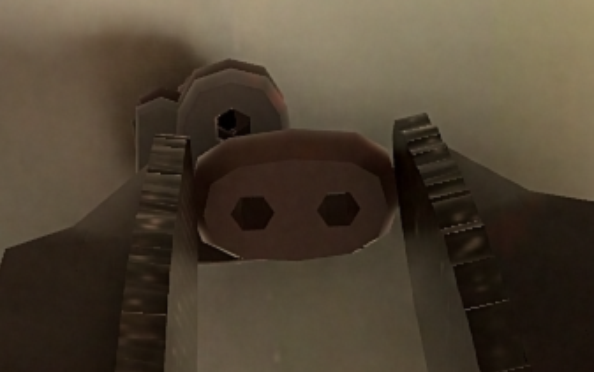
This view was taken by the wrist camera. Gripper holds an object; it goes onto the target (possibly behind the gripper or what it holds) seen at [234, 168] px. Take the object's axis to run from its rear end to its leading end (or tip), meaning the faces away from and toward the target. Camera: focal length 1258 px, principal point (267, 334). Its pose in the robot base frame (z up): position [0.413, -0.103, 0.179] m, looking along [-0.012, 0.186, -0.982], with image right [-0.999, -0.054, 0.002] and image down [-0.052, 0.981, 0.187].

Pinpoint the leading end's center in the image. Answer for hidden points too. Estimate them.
(292, 179)
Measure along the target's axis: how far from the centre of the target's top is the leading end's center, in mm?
Hard to tell when looking along the axis: probably 0 to 12 mm. A look from the side would help.
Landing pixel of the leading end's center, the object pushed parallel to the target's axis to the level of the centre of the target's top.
(291, 176)
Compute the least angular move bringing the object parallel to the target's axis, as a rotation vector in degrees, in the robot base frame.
[23, 2, 0]
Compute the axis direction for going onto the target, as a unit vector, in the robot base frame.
[0.00, 0.00, -1.00]
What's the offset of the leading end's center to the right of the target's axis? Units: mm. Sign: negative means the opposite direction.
+6.5
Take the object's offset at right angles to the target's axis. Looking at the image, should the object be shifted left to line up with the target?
Yes
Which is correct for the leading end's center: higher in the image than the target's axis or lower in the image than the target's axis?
lower
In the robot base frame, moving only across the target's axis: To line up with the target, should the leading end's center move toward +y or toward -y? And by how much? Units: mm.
0.6 mm -y
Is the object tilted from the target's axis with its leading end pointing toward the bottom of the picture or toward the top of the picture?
up
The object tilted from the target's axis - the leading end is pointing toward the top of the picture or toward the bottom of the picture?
up
